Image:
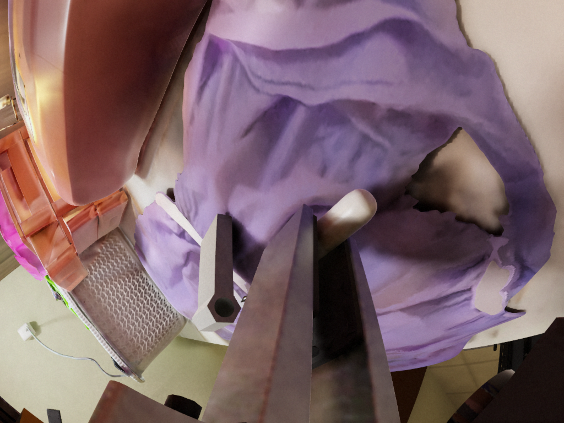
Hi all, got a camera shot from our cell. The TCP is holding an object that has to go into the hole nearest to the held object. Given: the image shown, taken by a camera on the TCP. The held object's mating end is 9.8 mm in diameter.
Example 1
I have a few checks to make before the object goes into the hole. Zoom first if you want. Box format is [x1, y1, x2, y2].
[200, 260, 300, 360]
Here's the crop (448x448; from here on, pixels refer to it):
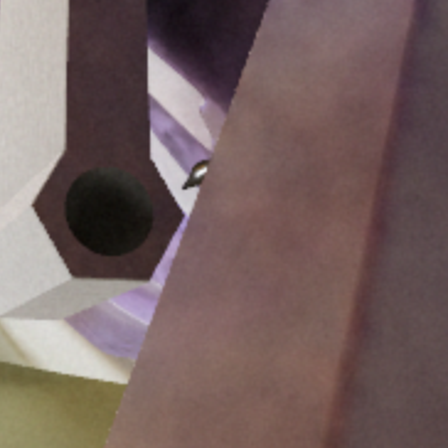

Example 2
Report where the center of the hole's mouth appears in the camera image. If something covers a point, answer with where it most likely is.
[109, 211]

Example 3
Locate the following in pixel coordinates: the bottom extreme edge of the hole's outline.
[106, 256]

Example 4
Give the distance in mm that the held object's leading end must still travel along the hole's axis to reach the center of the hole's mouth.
3 mm

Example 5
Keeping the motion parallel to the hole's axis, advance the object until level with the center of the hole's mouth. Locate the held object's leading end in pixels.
[174, 193]

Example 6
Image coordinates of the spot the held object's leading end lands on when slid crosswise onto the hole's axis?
[116, 206]

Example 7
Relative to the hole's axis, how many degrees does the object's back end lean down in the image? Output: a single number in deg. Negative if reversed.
-7.4

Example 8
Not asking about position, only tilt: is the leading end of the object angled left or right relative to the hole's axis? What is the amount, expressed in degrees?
Left, 4.7°

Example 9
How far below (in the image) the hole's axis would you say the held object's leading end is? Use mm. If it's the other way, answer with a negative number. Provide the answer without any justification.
-3

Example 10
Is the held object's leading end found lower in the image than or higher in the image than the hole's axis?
Higher
